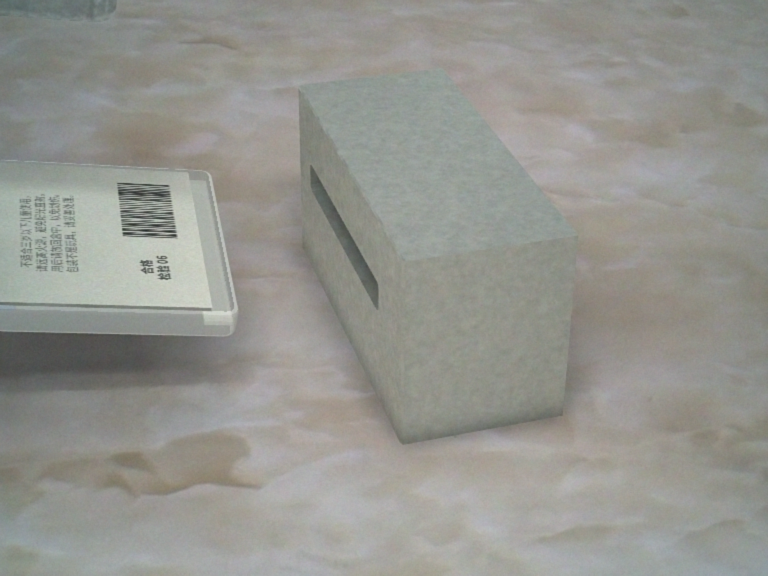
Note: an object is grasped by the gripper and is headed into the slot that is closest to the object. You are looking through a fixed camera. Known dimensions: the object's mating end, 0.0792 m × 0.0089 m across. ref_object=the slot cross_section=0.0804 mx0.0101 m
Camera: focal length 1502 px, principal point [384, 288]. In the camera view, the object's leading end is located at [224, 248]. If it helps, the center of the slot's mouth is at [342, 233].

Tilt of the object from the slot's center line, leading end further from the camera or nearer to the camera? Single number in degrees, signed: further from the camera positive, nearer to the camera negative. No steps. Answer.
1
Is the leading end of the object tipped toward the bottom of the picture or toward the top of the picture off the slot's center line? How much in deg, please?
Down, 10 degrees
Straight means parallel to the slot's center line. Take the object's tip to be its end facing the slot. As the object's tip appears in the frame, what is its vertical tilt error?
Tip tilted down
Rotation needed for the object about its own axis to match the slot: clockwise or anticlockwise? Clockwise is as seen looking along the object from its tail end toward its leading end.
Anticlockwise
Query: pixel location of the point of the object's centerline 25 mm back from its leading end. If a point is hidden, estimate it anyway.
[143, 245]
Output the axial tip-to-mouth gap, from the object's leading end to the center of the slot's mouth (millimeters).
37.8 mm
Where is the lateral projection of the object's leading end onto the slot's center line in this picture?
[224, 250]
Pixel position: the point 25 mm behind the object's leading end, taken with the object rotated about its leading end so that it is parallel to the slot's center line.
[143, 260]
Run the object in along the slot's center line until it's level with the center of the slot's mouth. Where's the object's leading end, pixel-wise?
[341, 231]
